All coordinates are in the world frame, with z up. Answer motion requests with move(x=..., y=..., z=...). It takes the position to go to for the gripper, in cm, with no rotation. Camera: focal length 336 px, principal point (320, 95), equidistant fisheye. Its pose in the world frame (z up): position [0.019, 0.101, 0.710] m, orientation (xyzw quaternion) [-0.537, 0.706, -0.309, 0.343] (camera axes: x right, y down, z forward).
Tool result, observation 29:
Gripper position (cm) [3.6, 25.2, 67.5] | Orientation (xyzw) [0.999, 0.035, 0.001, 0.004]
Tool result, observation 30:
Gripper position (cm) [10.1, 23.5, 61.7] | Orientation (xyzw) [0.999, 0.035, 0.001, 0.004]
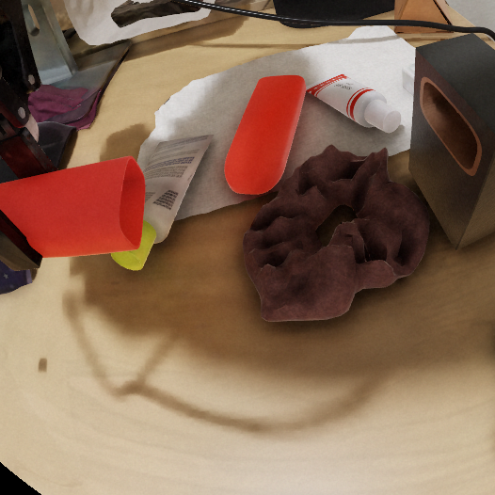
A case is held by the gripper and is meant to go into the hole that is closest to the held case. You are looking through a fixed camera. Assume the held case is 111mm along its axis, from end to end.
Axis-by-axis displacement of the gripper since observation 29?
[6.5, -1.7, -5.8]
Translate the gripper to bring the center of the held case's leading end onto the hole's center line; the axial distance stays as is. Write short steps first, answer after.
Now at [10.1, 23.5, 61.7]
Move by [-0.3, 0.0, -0.5]
x: 10.1 - 0.3 = 9.8
y: 23.5 + 0.0 = 23.5
z: 61.7 - 0.5 = 61.2
Final answer: move(x=9.8, y=23.5, z=61.2)
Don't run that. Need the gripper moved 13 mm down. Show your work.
Now at [10.1, 23.5, 61.7]
Move by [0.0, 0.0, -1.3]
x: 10.1 + 0.0 = 10.1
y: 23.5 + 0.0 = 23.5
z: 61.7 - 1.3 = 60.4
Final answer: move(x=10.1, y=23.5, z=60.4)
